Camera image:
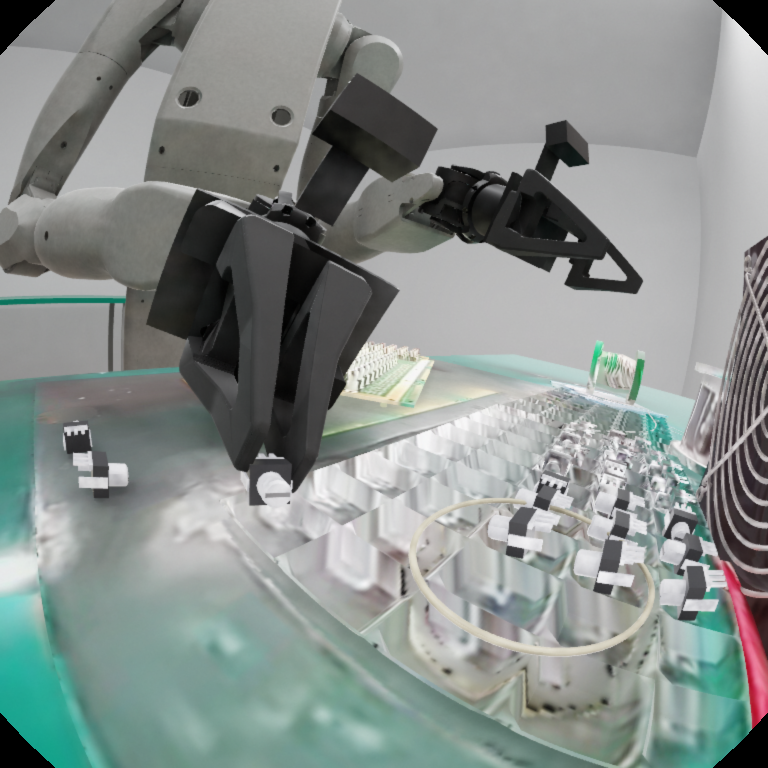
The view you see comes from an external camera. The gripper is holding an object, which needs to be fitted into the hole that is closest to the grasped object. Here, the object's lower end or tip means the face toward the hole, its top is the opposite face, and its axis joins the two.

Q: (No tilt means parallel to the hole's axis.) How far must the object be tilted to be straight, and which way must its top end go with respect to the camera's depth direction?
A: 10.9 degrees, top end toward the camera
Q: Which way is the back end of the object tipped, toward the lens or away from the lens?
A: Away from the lens
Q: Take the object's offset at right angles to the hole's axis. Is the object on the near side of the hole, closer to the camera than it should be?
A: No
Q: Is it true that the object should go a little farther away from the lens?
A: No
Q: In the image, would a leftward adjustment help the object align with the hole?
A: No
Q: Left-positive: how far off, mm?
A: 2 mm
